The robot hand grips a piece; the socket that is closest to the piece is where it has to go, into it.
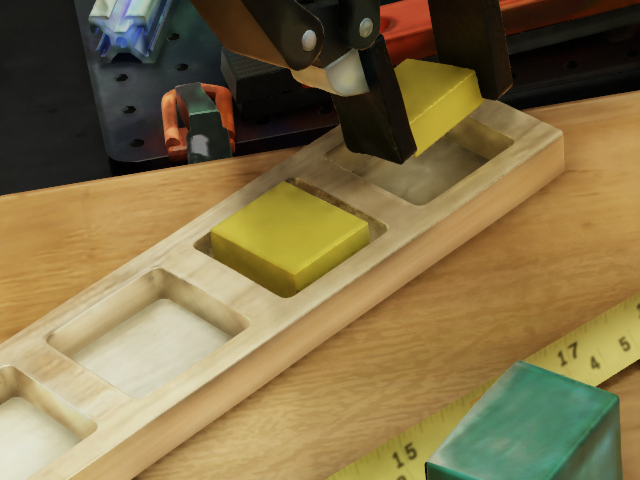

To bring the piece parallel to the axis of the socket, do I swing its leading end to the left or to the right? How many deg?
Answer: 9° left

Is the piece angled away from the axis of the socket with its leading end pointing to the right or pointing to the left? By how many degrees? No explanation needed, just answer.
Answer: 9° right

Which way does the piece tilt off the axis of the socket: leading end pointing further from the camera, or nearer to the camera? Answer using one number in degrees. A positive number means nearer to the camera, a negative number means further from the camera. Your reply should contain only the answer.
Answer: 7

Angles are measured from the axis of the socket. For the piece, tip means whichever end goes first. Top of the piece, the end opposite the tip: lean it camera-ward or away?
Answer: Camera-ward

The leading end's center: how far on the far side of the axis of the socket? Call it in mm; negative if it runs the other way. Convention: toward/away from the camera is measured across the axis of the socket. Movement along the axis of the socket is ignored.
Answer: -0.1

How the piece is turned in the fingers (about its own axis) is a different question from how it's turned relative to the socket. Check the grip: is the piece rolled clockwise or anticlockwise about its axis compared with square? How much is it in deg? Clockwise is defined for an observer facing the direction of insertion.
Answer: 7° anticlockwise

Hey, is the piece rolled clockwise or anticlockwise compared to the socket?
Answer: Anticlockwise

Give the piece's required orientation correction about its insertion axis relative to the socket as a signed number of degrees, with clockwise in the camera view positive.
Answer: 6°
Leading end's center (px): (415, 123)
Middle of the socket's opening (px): (419, 149)
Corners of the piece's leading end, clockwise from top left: (344, 146), (415, 90), (487, 100), (416, 158)
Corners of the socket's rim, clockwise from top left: (320, 157), (418, 94), (518, 141), (421, 207)
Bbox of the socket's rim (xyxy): [320, 94, 518, 207]
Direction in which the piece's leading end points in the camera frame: [0.25, 0.84, 0.48]
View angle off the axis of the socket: 55°
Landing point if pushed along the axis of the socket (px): (418, 149)
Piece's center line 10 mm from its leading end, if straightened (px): (413, 93)
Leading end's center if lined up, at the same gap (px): (417, 123)
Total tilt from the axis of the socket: 12°
